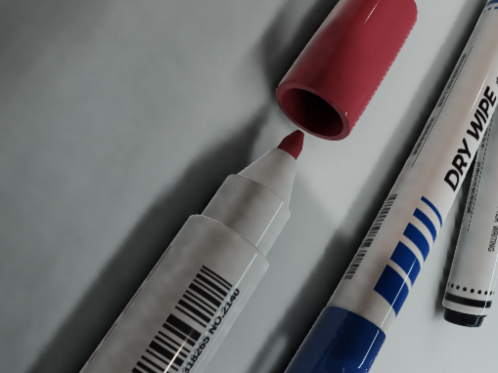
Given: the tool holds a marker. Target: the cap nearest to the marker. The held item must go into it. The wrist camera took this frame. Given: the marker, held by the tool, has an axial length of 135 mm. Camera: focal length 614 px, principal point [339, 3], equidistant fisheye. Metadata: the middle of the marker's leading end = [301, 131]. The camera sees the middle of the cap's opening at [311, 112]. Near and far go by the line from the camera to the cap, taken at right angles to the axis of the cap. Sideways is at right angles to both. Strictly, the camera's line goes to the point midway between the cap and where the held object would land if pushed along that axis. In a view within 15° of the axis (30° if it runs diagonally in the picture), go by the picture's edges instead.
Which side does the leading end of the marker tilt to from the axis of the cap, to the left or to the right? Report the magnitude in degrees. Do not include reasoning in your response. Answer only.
1° left
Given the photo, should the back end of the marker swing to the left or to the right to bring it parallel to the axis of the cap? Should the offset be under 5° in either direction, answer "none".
none
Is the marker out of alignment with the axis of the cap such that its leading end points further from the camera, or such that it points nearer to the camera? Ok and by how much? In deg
1° nearer
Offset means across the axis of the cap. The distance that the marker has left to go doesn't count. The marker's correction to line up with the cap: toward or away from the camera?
Toward
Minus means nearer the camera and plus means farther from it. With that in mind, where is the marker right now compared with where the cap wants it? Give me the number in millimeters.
+3 mm
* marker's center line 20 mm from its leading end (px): [240, 223]
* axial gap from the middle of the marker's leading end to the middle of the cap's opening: 3 mm
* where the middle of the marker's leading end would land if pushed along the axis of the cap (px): [309, 119]
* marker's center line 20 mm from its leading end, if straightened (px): [239, 222]
